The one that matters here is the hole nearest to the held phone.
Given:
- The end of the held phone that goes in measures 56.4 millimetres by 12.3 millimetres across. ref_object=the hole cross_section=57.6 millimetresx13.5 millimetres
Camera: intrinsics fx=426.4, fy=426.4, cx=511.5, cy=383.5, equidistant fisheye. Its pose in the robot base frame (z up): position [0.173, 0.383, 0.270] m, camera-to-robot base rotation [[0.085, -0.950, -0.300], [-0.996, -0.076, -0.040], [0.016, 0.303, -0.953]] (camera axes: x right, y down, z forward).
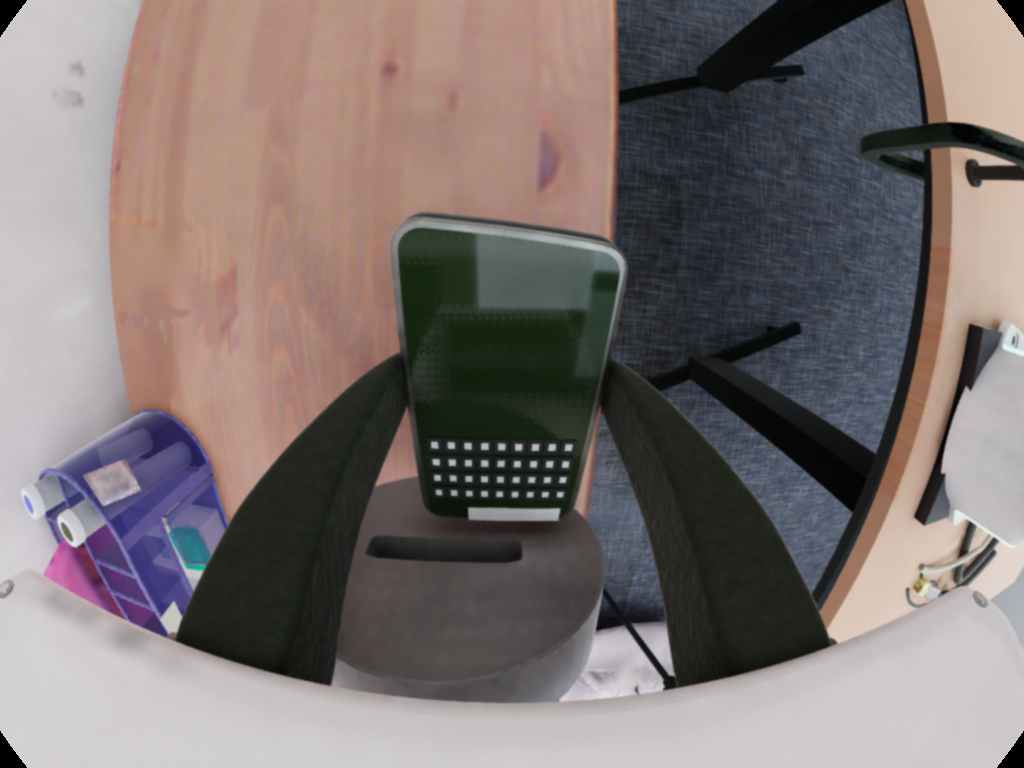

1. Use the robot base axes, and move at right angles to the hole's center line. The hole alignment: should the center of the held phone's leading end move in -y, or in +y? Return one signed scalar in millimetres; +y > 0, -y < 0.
20.8

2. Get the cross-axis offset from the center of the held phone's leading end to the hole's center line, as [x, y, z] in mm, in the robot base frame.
[-1.8, 20.8, 12.5]

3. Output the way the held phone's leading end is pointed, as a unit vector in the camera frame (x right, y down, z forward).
[-0.02, 0.85, 0.53]

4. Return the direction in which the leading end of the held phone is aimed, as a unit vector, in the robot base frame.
[-0.97, -0.06, -0.25]

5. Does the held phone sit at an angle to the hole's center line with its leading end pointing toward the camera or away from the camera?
away

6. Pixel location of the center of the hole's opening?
(443, 549)

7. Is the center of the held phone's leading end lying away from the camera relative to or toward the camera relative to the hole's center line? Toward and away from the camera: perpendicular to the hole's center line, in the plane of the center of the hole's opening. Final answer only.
away

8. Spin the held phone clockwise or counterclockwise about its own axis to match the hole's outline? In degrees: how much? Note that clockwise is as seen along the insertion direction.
0.7° clockwise

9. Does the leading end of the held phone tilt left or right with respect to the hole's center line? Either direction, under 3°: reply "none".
none

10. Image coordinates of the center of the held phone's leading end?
(500, 510)

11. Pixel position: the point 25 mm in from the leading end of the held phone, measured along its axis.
(500, 462)
